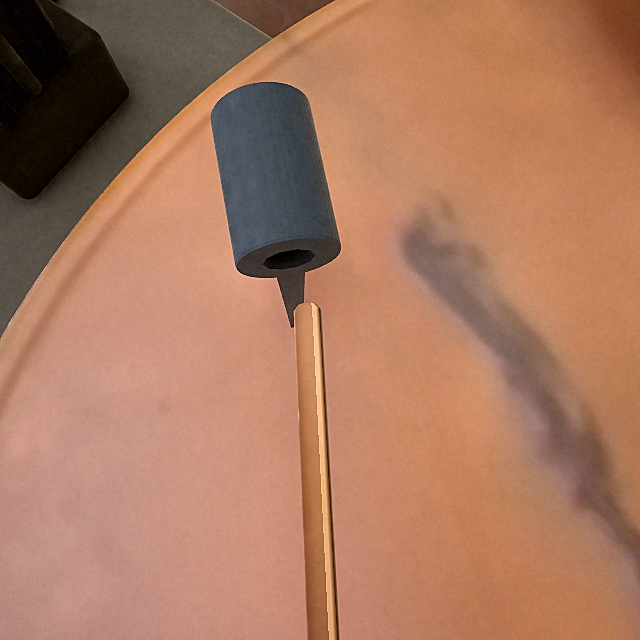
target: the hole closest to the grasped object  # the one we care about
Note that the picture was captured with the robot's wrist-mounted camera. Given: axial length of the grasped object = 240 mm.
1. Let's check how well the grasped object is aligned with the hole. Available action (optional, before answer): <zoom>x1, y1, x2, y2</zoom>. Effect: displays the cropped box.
<zoom>200, 200, 440, 440</zoom>
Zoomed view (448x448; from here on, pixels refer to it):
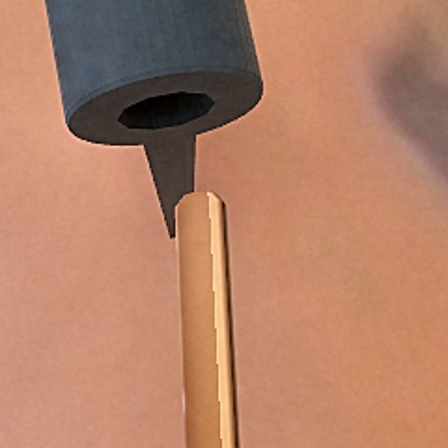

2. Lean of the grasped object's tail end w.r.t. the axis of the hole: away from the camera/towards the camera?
towards

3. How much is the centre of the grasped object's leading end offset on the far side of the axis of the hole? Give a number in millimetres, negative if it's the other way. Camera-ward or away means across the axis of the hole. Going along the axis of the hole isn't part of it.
+7

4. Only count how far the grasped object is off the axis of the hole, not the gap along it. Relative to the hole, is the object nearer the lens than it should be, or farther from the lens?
Farther

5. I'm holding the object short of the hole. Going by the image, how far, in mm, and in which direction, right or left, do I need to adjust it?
2 mm, left

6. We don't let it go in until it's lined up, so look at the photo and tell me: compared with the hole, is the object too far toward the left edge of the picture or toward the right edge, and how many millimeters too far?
Toward the right edge, 2 mm

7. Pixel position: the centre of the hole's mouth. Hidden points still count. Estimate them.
[166, 111]

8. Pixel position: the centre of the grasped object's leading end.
[200, 198]

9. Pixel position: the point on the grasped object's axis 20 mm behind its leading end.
[209, 377]

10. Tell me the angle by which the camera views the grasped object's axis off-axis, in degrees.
70°

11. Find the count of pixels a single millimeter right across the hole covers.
9.4

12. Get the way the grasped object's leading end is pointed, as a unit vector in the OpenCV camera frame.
[-0.05, -0.95, 0.32]

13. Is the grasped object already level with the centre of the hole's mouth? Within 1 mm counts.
no

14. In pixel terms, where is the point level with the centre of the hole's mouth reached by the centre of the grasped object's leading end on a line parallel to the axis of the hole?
[186, 128]

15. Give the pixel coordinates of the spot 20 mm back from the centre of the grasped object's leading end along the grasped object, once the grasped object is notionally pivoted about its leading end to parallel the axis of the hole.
[235, 376]
